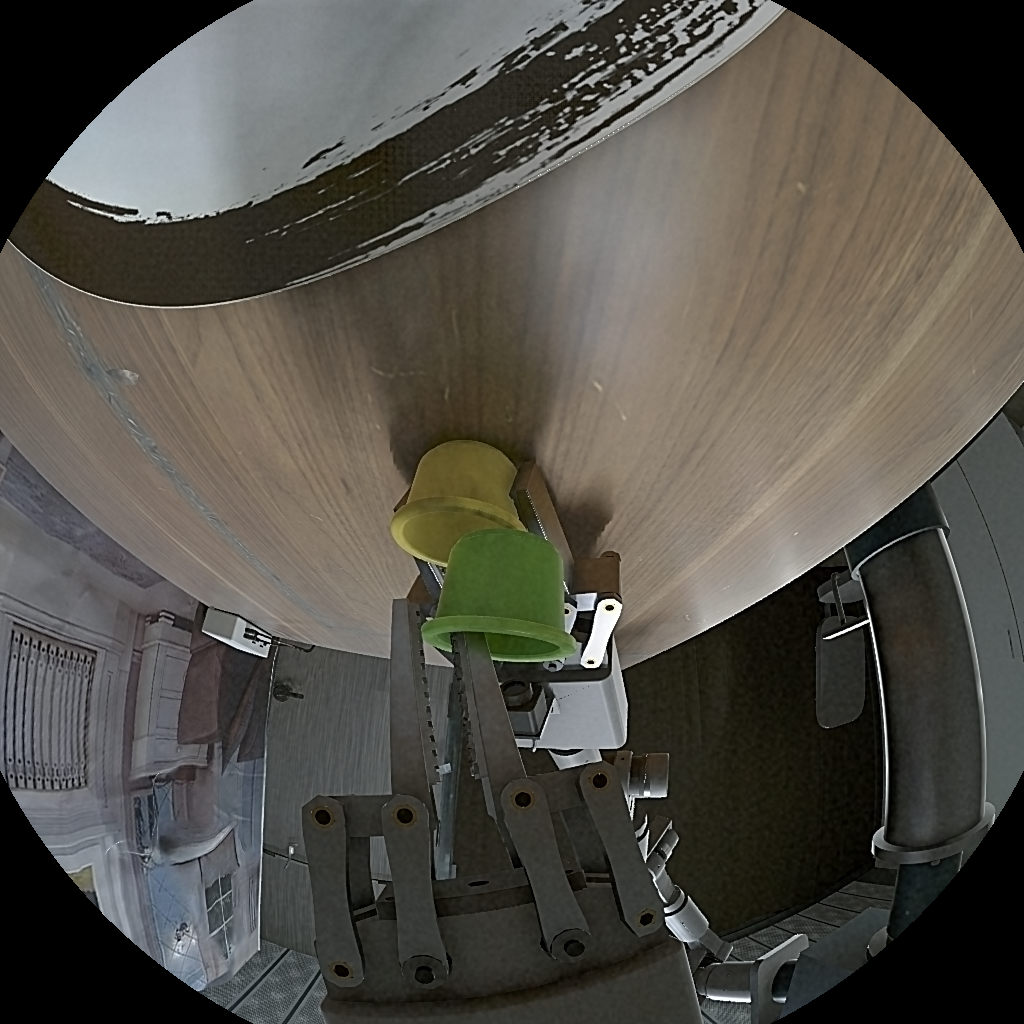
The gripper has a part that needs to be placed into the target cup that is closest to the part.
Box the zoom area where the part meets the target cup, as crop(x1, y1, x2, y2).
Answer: crop(290, 410, 690, 810)
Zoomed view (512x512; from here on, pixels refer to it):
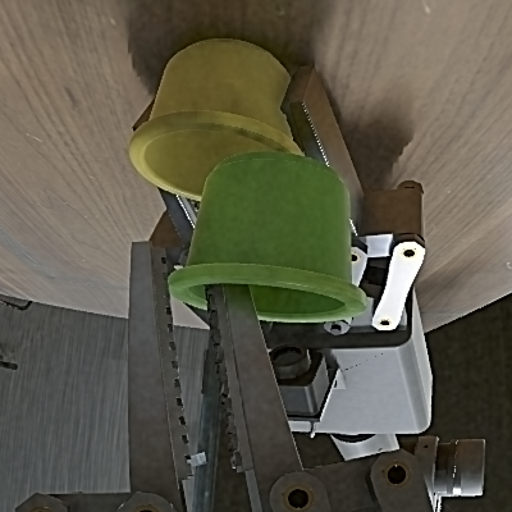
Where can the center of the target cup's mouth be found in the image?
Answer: (215, 169)
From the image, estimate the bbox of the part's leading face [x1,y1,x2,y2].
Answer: [213, 150, 344, 208]
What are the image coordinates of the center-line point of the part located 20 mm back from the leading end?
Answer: (271, 251)
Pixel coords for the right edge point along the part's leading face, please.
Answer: (342, 190)
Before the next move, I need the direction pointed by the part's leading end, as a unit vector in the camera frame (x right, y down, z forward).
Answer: [0.09, -0.85, 0.52]
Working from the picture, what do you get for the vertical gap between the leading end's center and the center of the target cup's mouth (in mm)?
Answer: 8.5
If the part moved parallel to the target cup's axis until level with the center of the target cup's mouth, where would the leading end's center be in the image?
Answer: (280, 155)
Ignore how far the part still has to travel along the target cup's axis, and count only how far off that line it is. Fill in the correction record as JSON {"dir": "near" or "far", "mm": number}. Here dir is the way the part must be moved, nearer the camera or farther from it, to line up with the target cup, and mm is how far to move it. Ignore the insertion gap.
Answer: {"dir": "far", "mm": 13.5}
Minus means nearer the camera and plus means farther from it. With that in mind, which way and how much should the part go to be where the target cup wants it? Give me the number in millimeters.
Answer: +13.5 mm
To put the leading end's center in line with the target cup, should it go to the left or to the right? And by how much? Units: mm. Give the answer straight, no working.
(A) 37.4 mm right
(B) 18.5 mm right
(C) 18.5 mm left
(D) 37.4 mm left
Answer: C
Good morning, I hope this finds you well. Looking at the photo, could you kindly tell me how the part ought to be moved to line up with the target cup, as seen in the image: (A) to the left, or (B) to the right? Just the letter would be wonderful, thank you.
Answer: A
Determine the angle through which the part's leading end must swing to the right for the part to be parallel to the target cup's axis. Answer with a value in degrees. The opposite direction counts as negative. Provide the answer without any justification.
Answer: -1.5
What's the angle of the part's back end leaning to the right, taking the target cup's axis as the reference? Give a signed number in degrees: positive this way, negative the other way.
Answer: -1.5
